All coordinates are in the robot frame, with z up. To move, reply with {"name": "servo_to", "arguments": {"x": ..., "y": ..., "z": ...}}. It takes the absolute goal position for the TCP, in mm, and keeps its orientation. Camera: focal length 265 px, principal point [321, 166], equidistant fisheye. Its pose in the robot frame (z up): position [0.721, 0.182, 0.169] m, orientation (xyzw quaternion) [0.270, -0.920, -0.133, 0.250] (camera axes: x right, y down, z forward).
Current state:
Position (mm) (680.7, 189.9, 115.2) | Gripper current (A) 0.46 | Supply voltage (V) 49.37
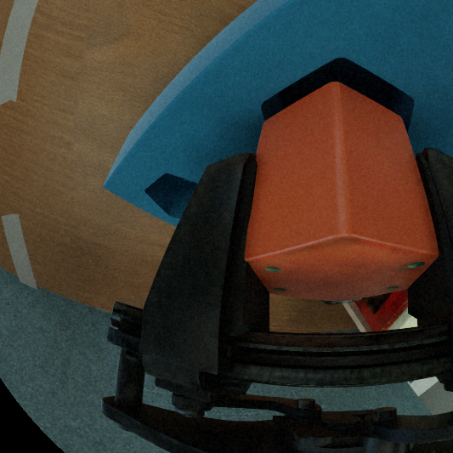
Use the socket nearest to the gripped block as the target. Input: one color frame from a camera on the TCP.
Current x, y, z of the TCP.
(680.7, 189.9, 115.2)
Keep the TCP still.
{"name": "servo_to", "arguments": {"x": 680.7, "y": 189.9, "z": 115.2}}
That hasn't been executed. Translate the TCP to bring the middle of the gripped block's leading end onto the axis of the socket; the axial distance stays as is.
{"name": "servo_to", "arguments": {"x": 682.7, "y": 186.5, "z": 117.7}}
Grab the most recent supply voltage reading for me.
49.37 V
